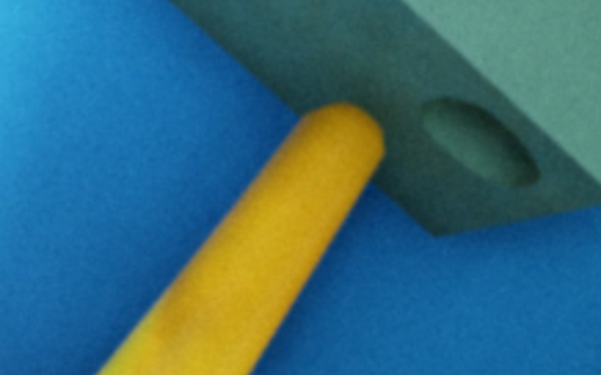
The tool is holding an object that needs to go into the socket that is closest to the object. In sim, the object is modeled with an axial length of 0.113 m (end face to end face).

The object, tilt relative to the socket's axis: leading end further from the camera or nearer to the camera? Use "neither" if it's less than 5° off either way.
neither
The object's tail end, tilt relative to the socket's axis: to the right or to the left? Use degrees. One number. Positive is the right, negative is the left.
0
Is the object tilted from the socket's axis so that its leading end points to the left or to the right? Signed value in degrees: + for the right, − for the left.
0
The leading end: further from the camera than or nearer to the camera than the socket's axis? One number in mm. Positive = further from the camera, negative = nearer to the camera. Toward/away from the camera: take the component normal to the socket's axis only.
9
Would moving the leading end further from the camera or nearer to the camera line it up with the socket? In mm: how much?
9 mm nearer
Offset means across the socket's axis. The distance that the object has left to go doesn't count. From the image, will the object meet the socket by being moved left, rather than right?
No
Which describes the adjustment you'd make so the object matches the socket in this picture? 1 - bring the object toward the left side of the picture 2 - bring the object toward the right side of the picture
2
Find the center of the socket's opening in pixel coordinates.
[478, 142]
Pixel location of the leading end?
[356, 121]
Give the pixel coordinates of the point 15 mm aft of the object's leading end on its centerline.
[254, 257]
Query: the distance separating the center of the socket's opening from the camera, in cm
12.9 cm
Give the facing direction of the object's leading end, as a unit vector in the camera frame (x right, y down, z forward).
[0.57, -0.73, 0.37]
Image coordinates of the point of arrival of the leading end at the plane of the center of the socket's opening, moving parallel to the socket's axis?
[363, 112]
